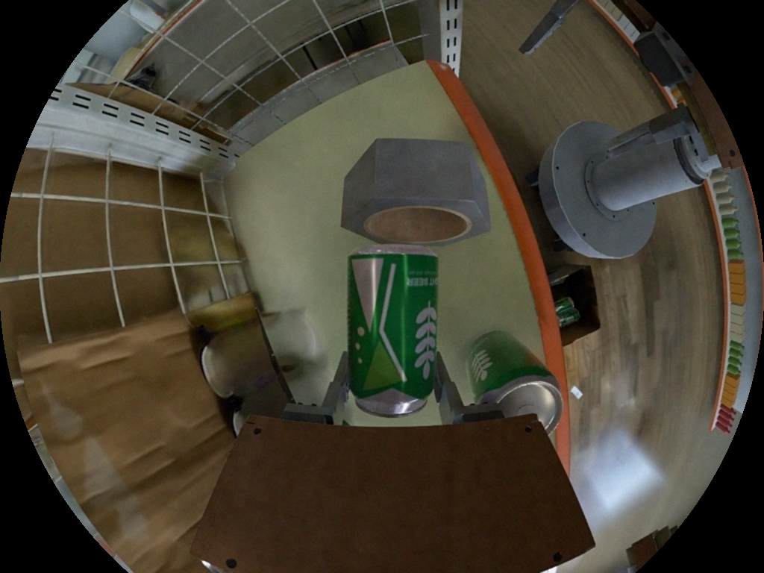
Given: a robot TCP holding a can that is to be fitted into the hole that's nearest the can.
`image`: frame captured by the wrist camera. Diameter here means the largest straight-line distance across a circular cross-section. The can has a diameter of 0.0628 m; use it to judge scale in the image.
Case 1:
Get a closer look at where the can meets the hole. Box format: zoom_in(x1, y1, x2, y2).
zoom_in(270, 100, 600, 430)
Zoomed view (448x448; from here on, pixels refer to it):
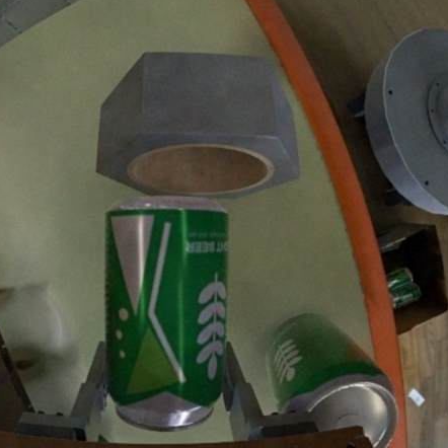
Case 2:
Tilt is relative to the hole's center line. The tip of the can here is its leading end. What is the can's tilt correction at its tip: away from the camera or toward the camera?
The tip needs 10° away from the camera.
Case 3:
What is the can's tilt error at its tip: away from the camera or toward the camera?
The tip is off by 10° toward the camera.
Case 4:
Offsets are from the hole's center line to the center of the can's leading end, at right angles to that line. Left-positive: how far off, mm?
16.6 mm
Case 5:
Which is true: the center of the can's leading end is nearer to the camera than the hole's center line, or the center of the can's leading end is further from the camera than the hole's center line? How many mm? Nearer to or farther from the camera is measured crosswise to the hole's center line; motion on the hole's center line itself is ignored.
Further, 9.8 mm
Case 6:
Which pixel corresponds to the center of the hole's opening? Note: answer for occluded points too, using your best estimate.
[200, 173]
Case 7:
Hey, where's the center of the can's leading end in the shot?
[166, 200]
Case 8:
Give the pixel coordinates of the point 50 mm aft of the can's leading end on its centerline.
[166, 299]
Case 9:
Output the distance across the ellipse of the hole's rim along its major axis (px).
134 px
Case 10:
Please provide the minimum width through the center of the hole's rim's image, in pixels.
46 px
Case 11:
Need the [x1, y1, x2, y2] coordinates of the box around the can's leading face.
[114, 195, 218, 205]
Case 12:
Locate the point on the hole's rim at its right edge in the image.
[266, 175]
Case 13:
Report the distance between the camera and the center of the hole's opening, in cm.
17.4 cm
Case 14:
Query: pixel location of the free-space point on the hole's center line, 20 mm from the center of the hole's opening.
[200, 214]
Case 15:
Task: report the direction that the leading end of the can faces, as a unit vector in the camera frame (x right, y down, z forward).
[0.01, -1.00, -0.05]
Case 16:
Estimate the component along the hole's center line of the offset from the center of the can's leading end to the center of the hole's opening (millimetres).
11.1 mm
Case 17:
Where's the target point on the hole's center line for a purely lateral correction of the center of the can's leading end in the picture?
[200, 195]
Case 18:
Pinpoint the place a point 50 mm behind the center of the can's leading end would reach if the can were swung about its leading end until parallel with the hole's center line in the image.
[164, 301]
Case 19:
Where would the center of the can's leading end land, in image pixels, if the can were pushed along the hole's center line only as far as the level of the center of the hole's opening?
[167, 180]
